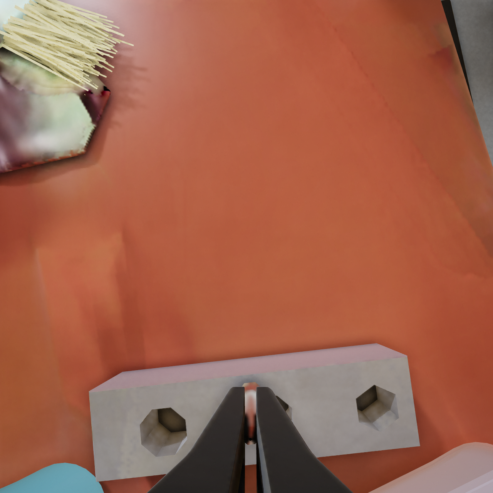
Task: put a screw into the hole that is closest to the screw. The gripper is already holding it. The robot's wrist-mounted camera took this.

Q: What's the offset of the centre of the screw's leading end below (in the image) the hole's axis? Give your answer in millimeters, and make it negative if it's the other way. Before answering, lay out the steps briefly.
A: Leading end at (251, 395), hole at (270, 420)
Gap along the axis ≈ 2.0 mm
Pushed straight in, it lands at (251, 393)
Its miss has a component of 26.3 px toward the top of the picture
Scale that way ≈ 3.55 px/mm
Offset = 26.3 / 3.55 = 7.4 mm
=> -7.4

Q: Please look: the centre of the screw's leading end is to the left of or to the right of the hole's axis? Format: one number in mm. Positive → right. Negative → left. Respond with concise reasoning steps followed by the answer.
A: Leading end at (251, 395), hole at (270, 420)
Gap along the axis ≈ 2.0 mm
Pushed straight in, it lands at (251, 393)
Its miss has a component of 18.9 px left
Scale that way ≈ 3.46 px/mm
Offset = 18.9 / 3.46 = 5.5 mm
=> -5.5

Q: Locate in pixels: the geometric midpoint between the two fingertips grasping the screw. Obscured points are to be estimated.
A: (250, 408)

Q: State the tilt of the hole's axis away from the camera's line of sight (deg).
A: 14°

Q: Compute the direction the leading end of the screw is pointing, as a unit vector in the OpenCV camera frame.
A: [0.01, 0.10, 0.99]

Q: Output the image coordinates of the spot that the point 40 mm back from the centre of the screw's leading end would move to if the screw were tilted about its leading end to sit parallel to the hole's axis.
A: (248, 435)

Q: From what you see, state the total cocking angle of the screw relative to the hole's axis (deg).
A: 1°
